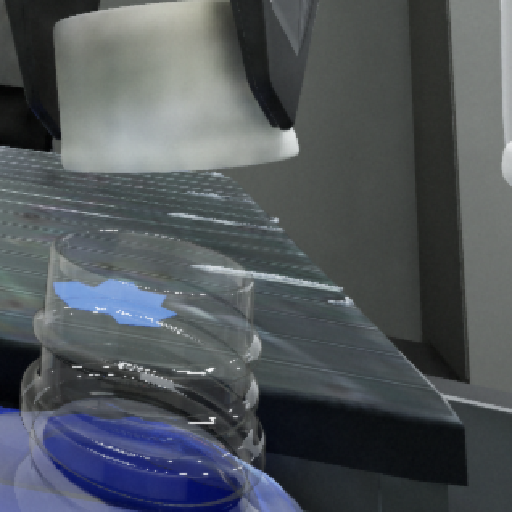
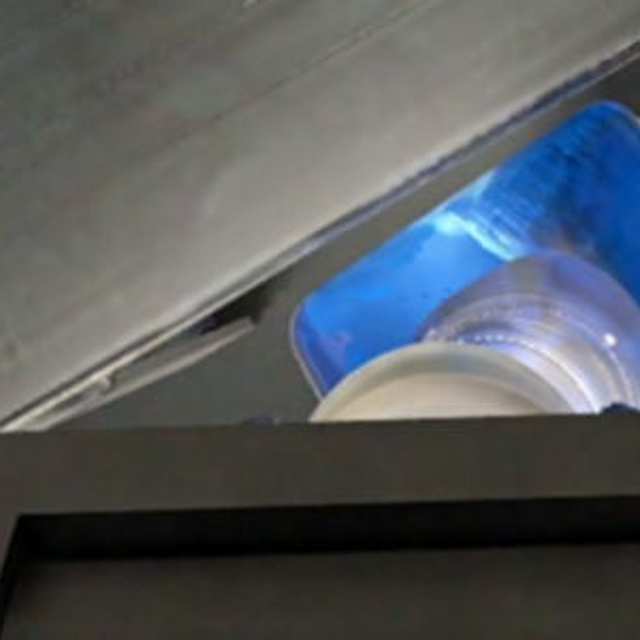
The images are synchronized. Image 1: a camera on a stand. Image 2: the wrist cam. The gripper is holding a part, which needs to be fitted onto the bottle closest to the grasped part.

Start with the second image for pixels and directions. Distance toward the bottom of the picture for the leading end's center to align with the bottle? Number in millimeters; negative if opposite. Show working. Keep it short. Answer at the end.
Leading end at x=445, y=517, bottle at x=489, y=460
Gap along the axis ≈ 16.0 mm
Pushed straight on, it lands at x=468, y=483
Its miss has a component of 24.2 px toward the bottom of the picture
Scale that way ≈ 8.1 px/mm
Offset = 24.2 / 8.1 = 3.0 mm
Answer: -3.0

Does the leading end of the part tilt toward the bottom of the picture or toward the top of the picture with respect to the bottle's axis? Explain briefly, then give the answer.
Leading end at x=445, y=517
10 mm back along its center line: x=446, y=539
If it were straight, that would be at x=428, y=541
The difference has a component of 3.0 px toward the top of the picture
At about 9.57 px/mm, that's 3.0 / 9.57 = 0.3 mm
Its back end leans asin(0.3 / 10) = 2° that way, so its leading end points toward the bottom of the picture
Answer: Down

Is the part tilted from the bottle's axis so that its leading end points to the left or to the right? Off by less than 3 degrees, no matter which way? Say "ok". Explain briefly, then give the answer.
Leading end at x=445, y=517
10 mm back along its center line: x=446, y=539
If it were straight, that would be at x=428, y=541
The difference has a component of 17.3 px to the right
At about 8.5 px/mm, that's 17.3 / 8.5 = 2.0 mm
Its back end leans asin(2.0 / 10) = 12° that way, so its leading end points to the left
Answer: Left
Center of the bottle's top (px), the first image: x=149, y=256
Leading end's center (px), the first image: x=177, y=159
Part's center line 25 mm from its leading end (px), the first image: x=154, y=16
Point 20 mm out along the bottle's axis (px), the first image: x=154, y=133
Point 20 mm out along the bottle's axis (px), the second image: x=463, y=501
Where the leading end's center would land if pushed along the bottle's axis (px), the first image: x=173, y=258
